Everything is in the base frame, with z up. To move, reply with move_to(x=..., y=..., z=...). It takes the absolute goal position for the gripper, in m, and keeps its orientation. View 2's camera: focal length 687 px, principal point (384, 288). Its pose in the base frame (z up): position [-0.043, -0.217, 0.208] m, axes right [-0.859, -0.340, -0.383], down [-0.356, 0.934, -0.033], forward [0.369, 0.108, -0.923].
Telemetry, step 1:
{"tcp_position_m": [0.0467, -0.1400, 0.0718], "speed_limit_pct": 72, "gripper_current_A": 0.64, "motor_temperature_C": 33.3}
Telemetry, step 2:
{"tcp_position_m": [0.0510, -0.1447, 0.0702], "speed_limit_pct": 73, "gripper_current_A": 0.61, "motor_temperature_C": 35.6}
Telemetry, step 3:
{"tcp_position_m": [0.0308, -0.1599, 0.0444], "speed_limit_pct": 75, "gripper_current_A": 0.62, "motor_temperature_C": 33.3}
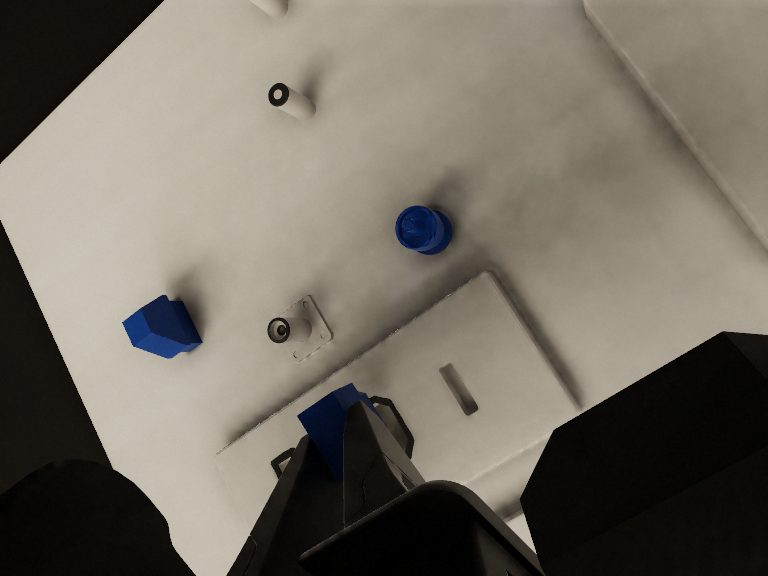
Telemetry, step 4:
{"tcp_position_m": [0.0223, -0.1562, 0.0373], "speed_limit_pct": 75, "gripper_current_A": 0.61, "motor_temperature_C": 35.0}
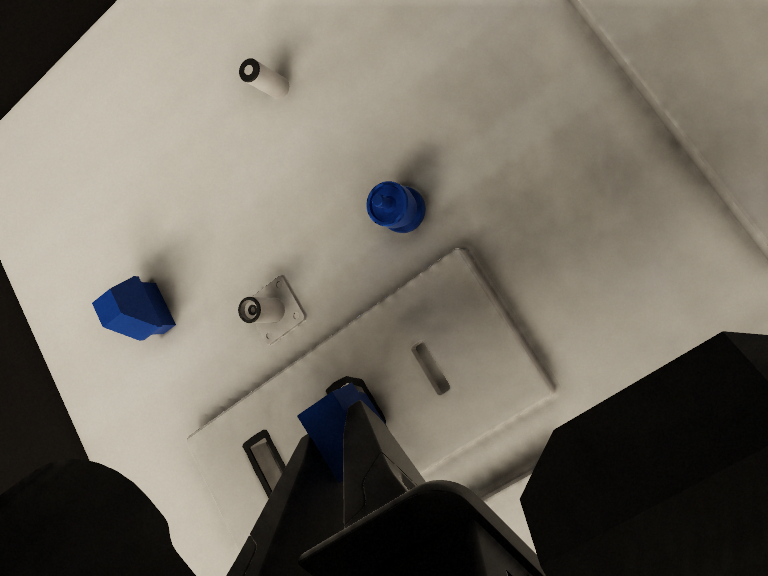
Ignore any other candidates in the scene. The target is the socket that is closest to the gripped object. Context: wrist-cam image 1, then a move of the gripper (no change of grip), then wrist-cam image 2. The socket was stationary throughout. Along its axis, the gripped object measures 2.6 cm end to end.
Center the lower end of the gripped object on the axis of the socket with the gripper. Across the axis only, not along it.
move_to(x=0.0273, y=-0.1554, z=0.0373)

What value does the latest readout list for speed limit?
75%
